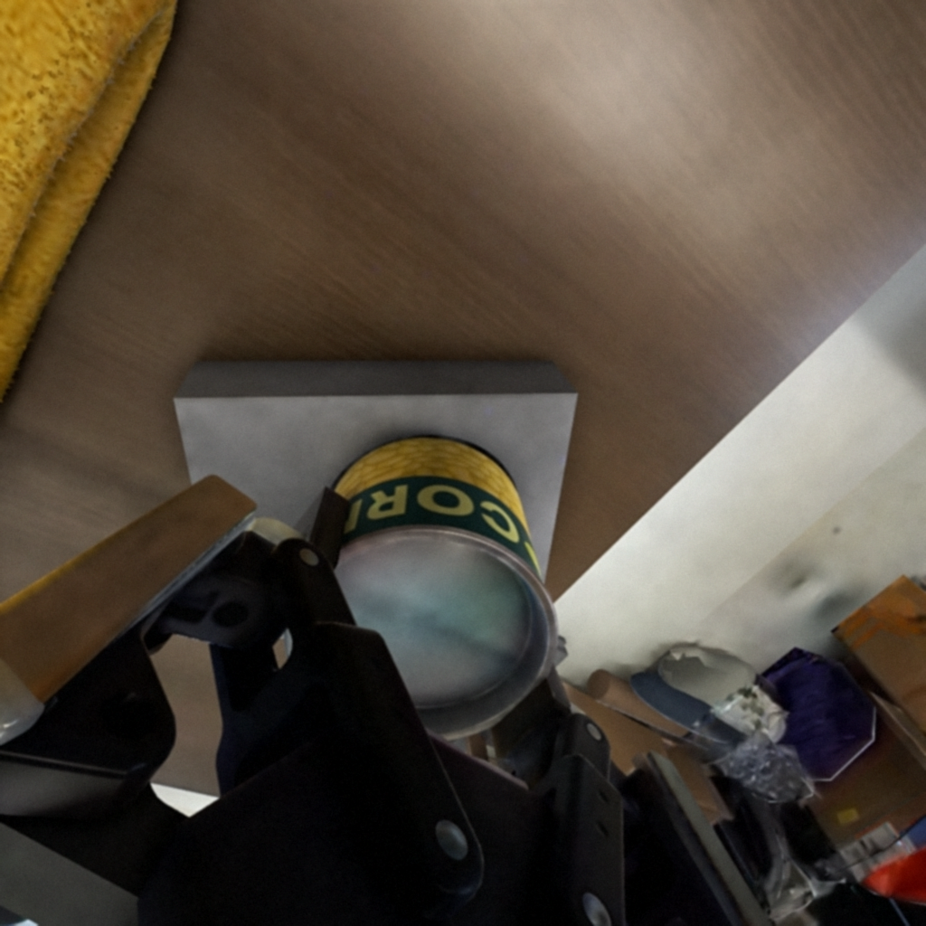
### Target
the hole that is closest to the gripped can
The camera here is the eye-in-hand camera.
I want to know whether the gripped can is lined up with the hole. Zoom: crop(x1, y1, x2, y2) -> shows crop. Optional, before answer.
crop(210, 330, 640, 760)
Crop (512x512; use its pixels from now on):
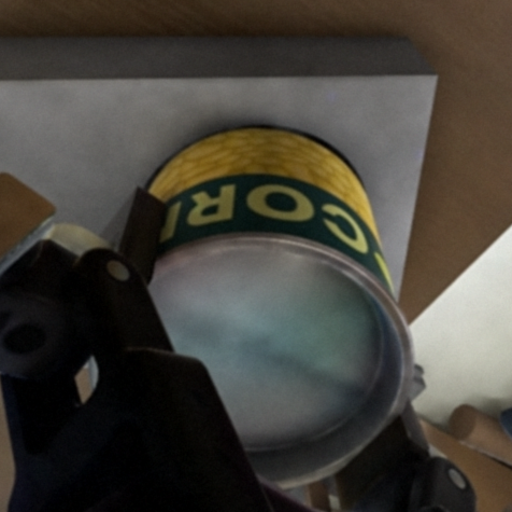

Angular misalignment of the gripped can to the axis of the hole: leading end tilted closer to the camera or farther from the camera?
farther

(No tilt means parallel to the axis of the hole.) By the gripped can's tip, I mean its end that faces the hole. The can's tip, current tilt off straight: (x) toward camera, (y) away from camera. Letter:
y
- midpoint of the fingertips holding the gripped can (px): [247, 291]
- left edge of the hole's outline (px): [135, 250]
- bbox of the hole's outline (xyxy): [132, 124, 367, 315]
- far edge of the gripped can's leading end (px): [272, 328]
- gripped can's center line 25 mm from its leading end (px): [255, 288]
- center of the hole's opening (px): [253, 228]
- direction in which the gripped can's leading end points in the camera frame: [-0.04, -0.41, 0.91]
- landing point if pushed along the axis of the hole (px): [254, 220]

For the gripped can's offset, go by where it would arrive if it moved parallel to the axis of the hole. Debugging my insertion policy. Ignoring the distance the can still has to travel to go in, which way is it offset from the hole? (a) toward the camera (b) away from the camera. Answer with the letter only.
a

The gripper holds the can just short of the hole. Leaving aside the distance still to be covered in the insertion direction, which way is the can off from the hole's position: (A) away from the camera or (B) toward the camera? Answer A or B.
B
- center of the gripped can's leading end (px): [257, 235]
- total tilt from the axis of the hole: 10°
